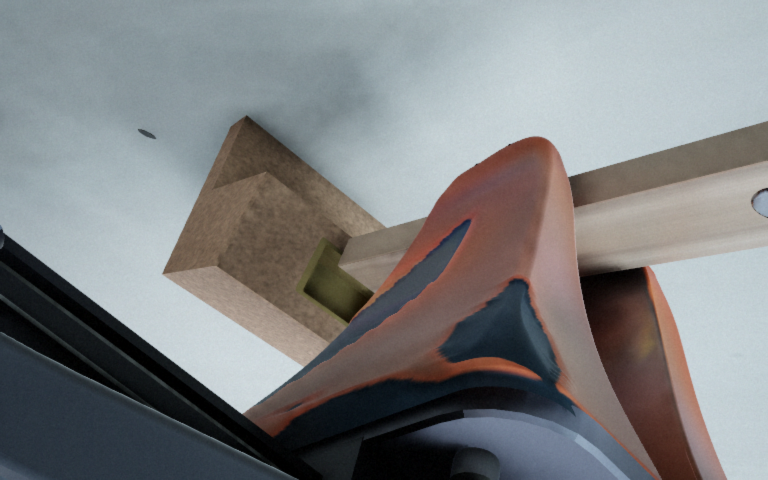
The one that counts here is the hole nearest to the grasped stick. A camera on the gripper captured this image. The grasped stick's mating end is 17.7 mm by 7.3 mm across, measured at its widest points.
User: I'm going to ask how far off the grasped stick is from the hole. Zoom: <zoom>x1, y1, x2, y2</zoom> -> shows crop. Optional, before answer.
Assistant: <zoom>260, 190, 490, 420</zoom>
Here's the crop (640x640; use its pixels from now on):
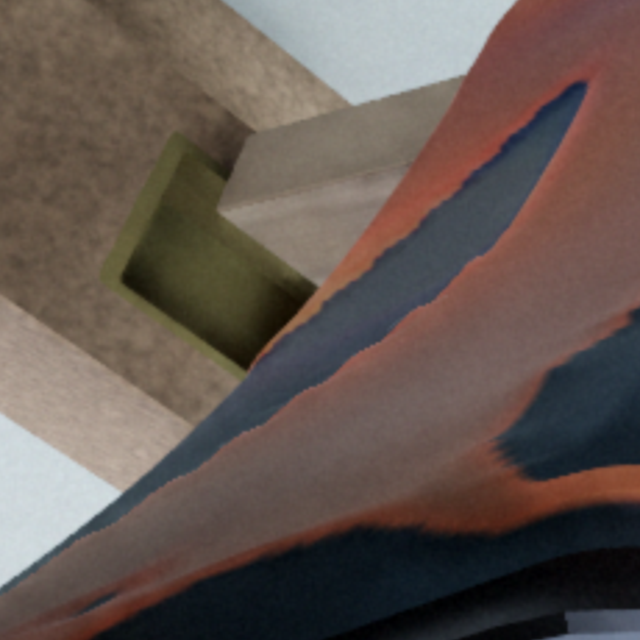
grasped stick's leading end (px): (310, 232)
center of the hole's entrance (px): (255, 290)
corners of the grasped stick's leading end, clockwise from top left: (247, 133), (401, 253), (371, 329), (212, 210)
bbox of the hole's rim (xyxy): [118, 150, 382, 426]
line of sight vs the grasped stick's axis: 39.2 degrees
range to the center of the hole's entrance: 18.3 cm
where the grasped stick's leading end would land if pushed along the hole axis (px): (296, 234)

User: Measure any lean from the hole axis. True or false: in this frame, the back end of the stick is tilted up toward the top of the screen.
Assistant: True

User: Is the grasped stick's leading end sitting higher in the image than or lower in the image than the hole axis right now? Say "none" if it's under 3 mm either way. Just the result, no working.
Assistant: higher

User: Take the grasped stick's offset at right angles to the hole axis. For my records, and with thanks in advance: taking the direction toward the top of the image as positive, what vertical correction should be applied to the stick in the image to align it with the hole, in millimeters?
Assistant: -4.2 mm

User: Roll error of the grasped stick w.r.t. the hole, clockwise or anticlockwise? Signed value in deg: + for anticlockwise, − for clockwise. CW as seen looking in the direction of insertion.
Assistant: 0.0

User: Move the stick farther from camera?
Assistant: No

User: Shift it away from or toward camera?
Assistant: Toward
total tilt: 5.0 degrees
